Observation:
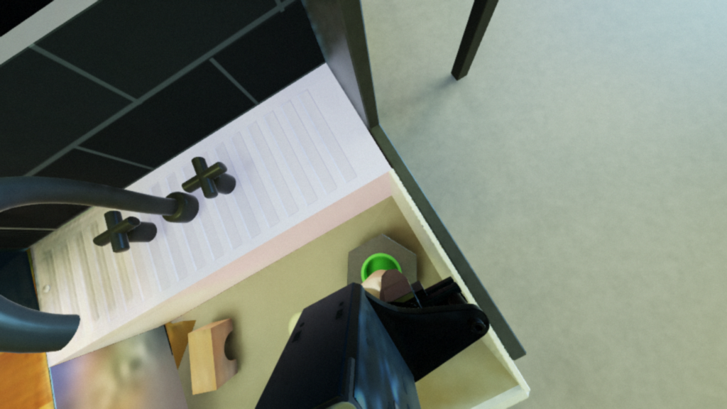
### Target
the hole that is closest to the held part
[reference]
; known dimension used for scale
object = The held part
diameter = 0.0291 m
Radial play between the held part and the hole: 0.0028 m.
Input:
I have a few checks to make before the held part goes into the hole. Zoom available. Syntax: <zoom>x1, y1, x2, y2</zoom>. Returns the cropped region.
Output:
<zoom>330, 220, 430, 320</zoom>
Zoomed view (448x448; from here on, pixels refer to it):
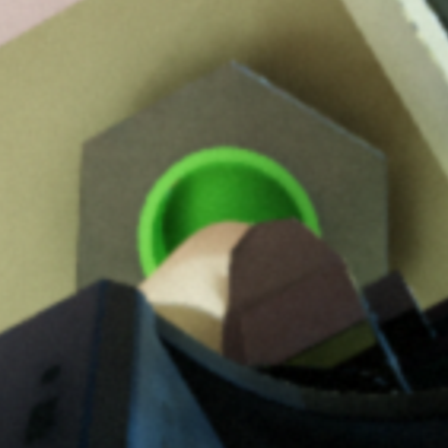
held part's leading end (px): (233, 290)
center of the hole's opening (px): (228, 240)
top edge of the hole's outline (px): (227, 161)
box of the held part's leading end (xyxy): [168, 221, 300, 361]
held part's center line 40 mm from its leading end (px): (213, 333)
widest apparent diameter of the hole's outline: 163 px
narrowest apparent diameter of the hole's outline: 154 px
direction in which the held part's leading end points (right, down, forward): [0.18, 0.18, 0.97]
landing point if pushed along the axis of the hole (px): (234, 287)

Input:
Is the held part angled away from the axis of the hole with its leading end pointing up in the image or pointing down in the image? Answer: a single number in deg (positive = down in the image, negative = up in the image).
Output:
1

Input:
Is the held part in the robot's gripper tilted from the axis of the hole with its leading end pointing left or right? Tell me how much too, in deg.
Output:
right, 1°

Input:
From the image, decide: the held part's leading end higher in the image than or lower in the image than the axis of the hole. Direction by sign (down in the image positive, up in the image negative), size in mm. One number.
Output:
10.0
